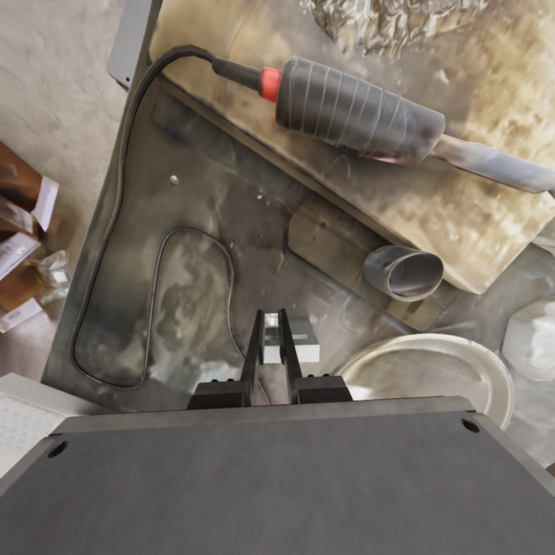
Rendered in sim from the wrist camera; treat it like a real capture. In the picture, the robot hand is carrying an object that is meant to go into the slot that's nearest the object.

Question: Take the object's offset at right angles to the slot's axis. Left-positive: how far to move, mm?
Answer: 1.8 mm

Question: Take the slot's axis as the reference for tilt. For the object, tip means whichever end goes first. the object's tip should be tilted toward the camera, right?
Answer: no

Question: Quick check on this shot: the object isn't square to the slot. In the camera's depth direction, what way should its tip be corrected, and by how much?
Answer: Away from the camera, 20°

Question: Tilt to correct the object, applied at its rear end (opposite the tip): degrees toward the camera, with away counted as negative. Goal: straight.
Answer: 20°

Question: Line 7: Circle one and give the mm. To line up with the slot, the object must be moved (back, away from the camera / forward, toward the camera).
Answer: Back, away from the camera, 3.4 mm

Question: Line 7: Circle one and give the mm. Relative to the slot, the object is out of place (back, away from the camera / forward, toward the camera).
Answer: Forward, toward the camera, 3.4 mm
